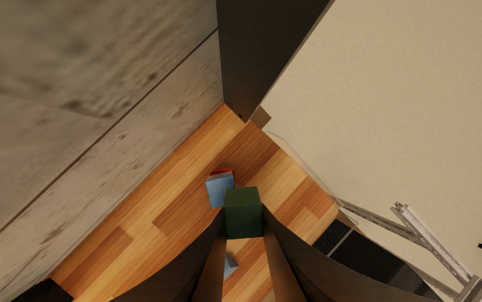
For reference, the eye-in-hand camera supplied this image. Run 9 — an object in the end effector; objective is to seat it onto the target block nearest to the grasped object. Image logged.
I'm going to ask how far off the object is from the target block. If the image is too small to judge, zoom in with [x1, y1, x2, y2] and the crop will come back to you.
[200, 140, 320, 260]
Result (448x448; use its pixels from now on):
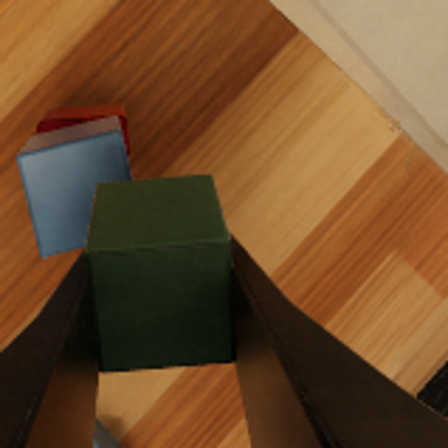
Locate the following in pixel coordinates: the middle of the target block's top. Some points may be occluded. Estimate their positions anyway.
[80, 194]
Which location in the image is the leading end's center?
[158, 228]
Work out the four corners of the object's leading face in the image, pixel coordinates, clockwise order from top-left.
[95, 181], [212, 171], [218, 274], [107, 283]
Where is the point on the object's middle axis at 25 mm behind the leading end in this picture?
[162, 296]
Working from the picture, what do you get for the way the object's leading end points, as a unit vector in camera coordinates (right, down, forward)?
[-0.02, -0.22, 0.98]
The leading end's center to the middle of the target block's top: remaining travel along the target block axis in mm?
Can't tell exactly at this size: probably 9 to 25 mm. A closer look would settle it.
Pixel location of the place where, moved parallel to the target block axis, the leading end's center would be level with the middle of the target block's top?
[154, 213]
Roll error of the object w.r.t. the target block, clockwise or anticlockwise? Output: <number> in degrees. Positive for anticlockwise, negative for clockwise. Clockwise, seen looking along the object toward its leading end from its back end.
-8
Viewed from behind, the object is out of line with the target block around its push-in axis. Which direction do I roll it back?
Counterclockwise
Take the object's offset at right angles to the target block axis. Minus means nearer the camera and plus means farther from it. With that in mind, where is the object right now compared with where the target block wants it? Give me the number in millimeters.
+7.9 mm
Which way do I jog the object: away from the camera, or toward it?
toward
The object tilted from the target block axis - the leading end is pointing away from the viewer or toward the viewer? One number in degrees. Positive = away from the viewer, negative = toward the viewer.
-12
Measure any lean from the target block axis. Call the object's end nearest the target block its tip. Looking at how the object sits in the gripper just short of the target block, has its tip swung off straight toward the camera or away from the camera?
Its tip has swung 12° toward the camera.
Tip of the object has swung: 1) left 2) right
2
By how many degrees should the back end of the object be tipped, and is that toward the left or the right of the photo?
5°, toward the right.
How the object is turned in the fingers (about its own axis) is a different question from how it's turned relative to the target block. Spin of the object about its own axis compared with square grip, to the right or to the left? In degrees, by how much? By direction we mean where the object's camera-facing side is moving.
Left, 1 degree
